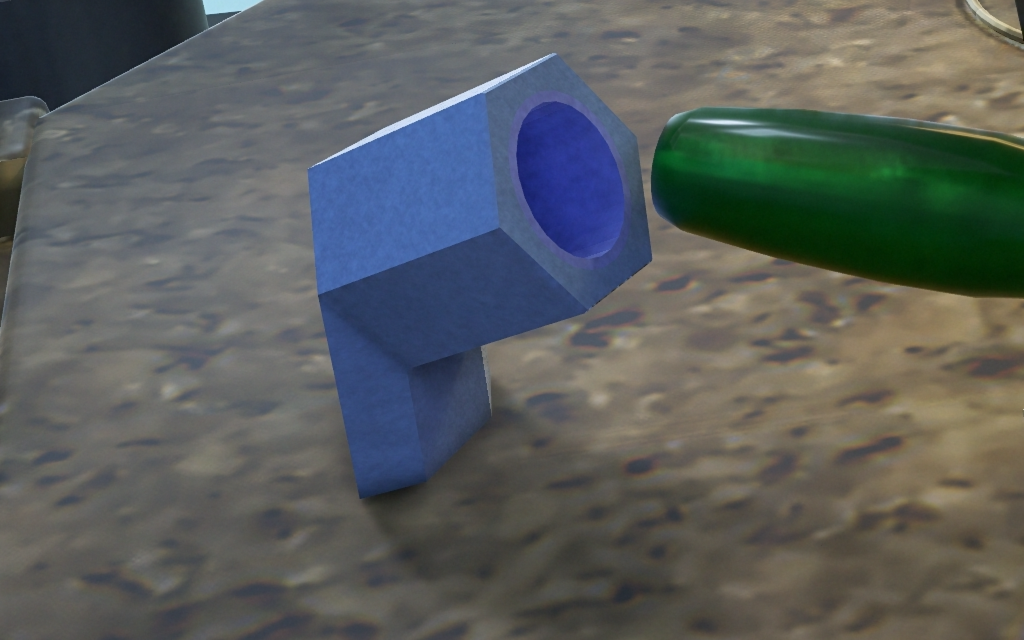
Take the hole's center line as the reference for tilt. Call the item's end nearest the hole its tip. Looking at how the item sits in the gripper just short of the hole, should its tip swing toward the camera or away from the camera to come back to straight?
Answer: Its tip should swing 7.2° away from the camera.
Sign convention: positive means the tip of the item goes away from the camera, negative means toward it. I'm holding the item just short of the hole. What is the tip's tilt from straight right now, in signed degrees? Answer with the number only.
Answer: -7.2
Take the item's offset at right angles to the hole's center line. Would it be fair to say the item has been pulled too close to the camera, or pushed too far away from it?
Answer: pushed
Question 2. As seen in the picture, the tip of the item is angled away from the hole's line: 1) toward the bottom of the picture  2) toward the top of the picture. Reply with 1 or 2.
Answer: 2
